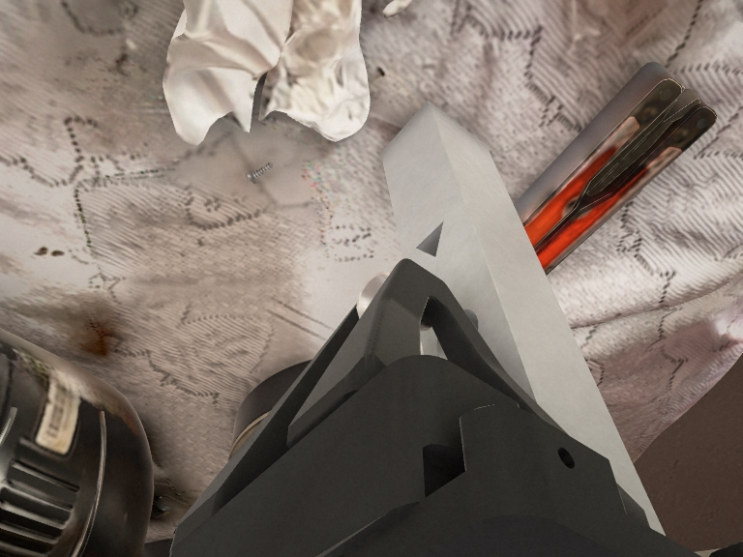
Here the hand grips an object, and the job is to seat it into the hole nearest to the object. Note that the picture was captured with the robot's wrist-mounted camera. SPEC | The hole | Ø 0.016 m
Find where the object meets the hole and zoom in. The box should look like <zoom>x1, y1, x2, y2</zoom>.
<zoom>410, 280, 520, 390</zoom>
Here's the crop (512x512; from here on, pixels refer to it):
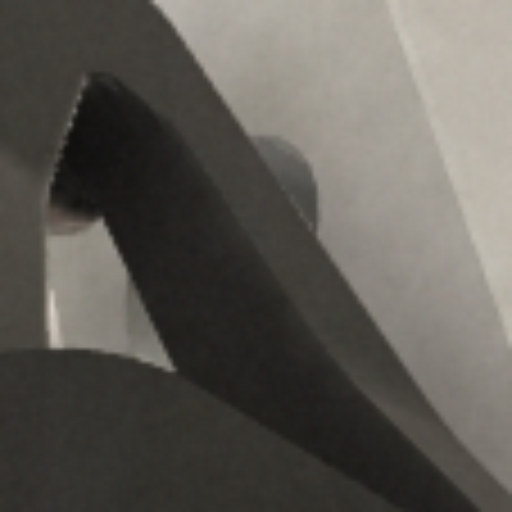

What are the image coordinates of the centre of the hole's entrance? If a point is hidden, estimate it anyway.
[219, 257]

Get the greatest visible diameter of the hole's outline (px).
271

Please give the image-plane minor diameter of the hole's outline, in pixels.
164

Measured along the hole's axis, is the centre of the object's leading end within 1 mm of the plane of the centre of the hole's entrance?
No

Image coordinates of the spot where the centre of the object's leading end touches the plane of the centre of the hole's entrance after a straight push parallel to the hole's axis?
[230, 270]

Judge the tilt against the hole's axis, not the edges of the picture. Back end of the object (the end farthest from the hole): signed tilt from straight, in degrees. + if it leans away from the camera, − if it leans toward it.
-9°

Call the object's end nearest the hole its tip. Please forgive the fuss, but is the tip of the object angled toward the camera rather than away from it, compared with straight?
No

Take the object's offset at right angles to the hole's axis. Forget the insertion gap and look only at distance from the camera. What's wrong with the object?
Too close to the camera.

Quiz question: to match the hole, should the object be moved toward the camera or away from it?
Away from it

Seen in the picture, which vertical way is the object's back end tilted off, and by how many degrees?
Down, 6°

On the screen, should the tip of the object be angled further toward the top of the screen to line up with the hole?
No
